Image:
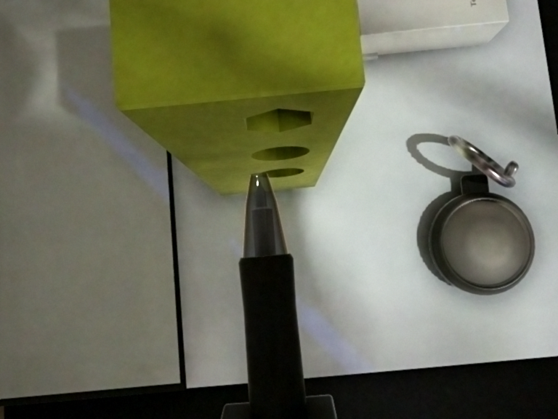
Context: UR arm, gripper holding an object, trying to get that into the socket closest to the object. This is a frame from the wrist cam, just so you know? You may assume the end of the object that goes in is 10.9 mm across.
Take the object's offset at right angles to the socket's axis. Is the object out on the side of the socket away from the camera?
No
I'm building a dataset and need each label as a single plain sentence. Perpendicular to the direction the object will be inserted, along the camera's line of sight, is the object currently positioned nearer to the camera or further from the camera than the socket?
It is positioned nearer to the camera.
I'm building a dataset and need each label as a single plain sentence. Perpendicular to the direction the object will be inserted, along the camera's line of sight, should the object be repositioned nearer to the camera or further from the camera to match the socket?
It should be repositioned further from the camera.
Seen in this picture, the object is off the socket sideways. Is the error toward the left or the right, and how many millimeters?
Toward the left, 5.0 mm
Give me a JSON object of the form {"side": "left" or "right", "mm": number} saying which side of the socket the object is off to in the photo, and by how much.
{"side": "left", "mm": 5.0}
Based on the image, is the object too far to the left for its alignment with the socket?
Yes
